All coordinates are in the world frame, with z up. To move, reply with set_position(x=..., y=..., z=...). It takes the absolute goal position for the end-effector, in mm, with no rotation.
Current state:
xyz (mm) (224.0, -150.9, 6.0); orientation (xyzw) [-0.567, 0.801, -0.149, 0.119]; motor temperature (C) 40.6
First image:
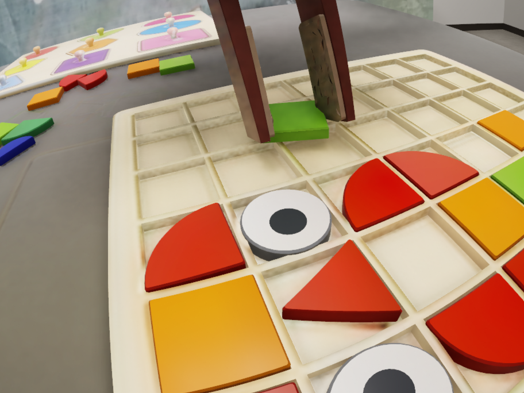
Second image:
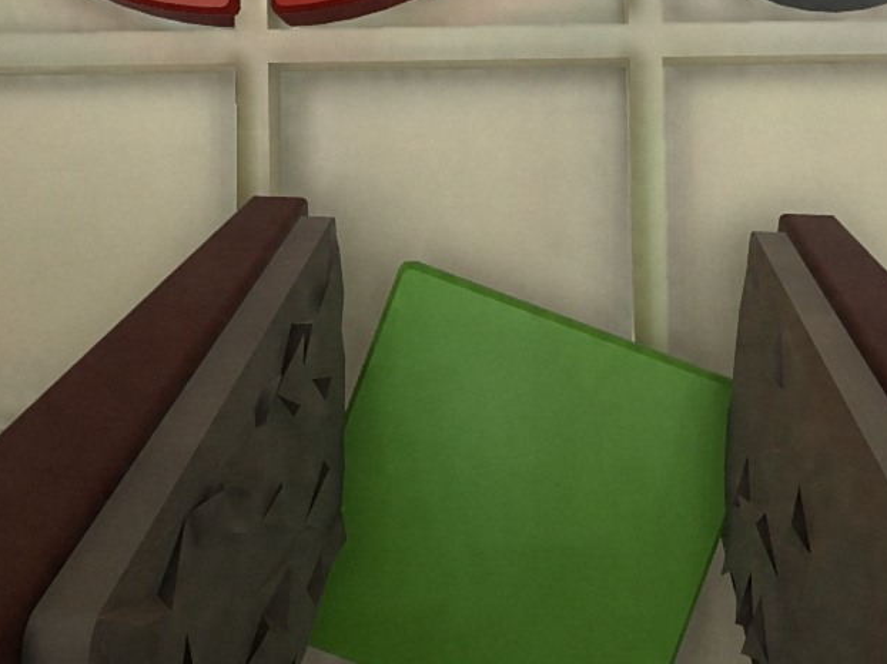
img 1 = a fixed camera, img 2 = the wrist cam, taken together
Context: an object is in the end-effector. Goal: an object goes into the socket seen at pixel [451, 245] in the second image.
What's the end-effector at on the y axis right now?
-150.9
